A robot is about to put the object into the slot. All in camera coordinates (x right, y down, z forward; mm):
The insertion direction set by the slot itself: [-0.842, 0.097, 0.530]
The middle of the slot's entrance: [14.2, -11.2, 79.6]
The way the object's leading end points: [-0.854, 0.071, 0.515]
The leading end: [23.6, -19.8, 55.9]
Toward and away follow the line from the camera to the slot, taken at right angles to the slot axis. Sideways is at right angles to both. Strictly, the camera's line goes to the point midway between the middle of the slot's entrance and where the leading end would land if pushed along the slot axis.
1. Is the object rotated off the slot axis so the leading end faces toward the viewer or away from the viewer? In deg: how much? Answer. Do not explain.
1° toward
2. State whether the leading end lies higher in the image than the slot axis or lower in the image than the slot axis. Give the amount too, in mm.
10.1 mm higher
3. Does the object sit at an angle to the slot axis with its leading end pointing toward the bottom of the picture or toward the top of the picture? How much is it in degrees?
2° up
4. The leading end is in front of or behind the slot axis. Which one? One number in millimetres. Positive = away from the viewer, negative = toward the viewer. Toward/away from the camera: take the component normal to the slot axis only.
-13.0
